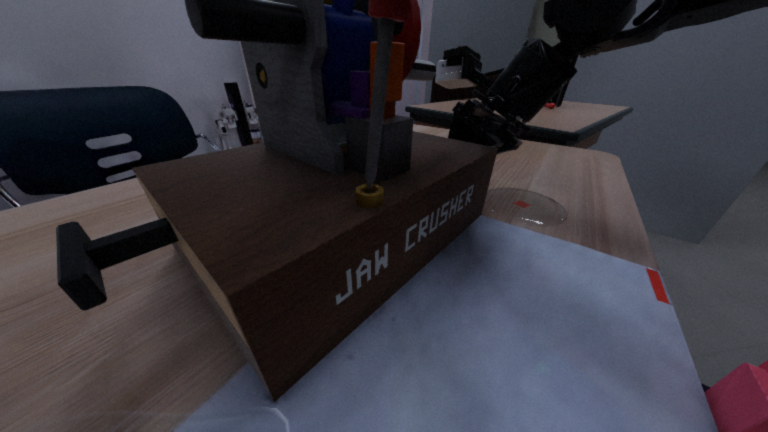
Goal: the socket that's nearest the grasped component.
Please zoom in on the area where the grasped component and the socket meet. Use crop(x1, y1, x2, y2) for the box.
crop(320, 120, 420, 220)
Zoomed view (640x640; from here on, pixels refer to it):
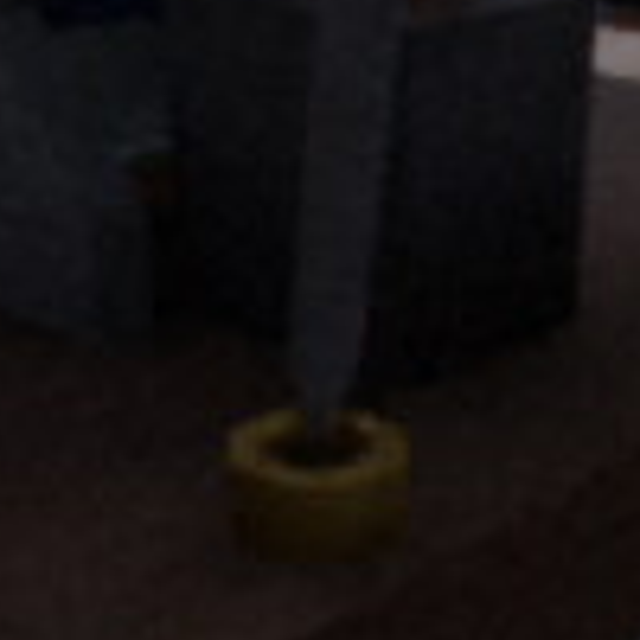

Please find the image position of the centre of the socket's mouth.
[316, 443]

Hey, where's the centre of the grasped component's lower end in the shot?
[314, 432]

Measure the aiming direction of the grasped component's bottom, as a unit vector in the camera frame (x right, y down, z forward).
[-0.13, 0.82, 0.56]

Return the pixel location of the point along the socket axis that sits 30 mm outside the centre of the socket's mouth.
[310, 98]

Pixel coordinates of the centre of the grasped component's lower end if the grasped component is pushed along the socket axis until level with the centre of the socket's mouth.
[315, 459]

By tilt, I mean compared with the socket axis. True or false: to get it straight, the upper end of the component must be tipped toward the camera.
False
